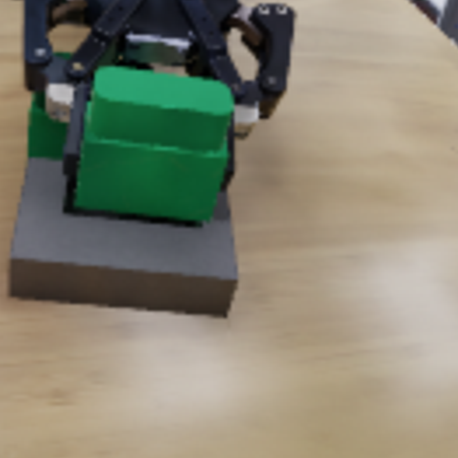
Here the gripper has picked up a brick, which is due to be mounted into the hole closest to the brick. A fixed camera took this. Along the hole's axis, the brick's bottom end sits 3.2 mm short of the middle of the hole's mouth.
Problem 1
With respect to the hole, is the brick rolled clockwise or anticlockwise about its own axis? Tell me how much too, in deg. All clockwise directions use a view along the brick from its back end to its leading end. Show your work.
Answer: Across its leading end, its midline runs from (76, 186) to (208, 201)
Matched to the hole, that would run from (76, 185) to (208, 201)
So it's rolled about 0°
Answer: 0 degrees

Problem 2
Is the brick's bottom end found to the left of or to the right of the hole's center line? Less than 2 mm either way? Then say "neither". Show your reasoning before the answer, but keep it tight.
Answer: Leading end at (143, 193), hole at (133, 198)
Gap along the axis ≈ 3.2 mm
Pushed straight in, it lands at (142, 198)
Its miss has a component of 8.7 px to the right
Scale that way ≈ 2.11 px/mm
Offset = 8.7 / 2.11 = 4.1 mm
Answer: Right

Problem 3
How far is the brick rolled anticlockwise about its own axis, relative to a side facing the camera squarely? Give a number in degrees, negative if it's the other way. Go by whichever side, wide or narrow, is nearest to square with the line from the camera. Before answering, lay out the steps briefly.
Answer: Across its leading end, its midline runs from (76, 186) to (208, 201)
Square to the camera, that would run from (77, 181) to (208, 206)
So it's rolled about 7° anticlockwise
Answer: 7

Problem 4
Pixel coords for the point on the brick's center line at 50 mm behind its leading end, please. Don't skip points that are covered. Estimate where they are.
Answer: (160, 104)

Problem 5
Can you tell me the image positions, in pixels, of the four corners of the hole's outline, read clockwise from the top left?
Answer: (68, 170), (198, 184), (202, 228), (62, 214)

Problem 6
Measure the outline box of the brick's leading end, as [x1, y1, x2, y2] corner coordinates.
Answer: [74, 166, 210, 222]

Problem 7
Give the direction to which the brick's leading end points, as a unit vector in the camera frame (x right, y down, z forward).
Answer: [-0.17, 0.68, 0.71]

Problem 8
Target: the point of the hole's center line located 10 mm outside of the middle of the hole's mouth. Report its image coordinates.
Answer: (136, 182)

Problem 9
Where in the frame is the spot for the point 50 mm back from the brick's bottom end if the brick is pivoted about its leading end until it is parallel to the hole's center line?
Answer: (159, 104)
